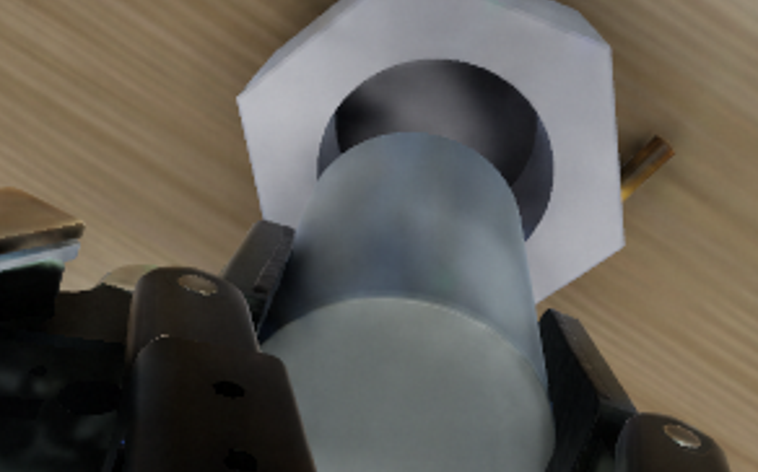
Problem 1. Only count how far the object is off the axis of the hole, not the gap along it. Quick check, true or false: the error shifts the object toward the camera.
False
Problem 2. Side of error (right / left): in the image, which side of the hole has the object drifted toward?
Left
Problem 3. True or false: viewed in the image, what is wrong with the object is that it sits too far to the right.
False
